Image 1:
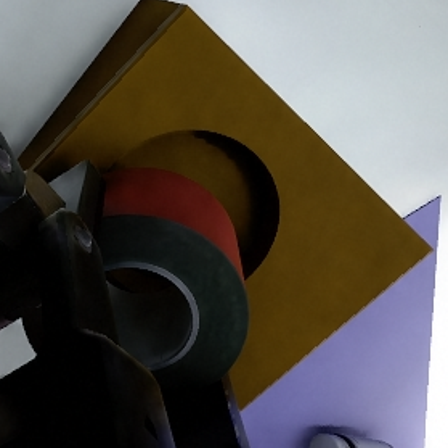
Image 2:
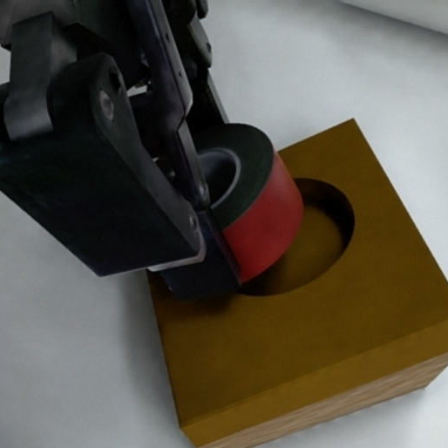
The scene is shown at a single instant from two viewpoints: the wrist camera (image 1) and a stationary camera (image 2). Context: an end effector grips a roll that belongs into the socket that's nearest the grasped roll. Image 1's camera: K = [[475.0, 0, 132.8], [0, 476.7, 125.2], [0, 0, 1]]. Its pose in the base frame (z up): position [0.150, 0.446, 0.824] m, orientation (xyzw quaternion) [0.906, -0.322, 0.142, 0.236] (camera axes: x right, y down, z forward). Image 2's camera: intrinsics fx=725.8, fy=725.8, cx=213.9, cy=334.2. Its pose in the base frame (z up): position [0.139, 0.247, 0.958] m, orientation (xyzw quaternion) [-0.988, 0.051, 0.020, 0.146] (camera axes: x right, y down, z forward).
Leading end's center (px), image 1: (141, 253)
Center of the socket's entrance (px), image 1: (185, 220)
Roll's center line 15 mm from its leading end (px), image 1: (136, 288)
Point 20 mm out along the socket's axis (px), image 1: (195, 258)
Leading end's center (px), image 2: (233, 230)
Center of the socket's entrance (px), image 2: (277, 234)
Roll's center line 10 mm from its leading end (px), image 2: (220, 211)
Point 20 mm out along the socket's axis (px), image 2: (260, 194)
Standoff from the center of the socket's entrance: 6 mm
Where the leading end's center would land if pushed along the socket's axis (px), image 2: (238, 240)
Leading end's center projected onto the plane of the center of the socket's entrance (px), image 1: (140, 242)

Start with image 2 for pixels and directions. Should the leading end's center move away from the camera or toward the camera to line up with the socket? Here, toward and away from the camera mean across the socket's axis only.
Toward

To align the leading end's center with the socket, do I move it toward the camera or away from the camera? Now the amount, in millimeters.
5 mm toward

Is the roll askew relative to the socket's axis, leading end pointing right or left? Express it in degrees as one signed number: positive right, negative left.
6

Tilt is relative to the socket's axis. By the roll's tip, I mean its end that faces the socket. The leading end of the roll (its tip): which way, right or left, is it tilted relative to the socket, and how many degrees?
Right, 6°
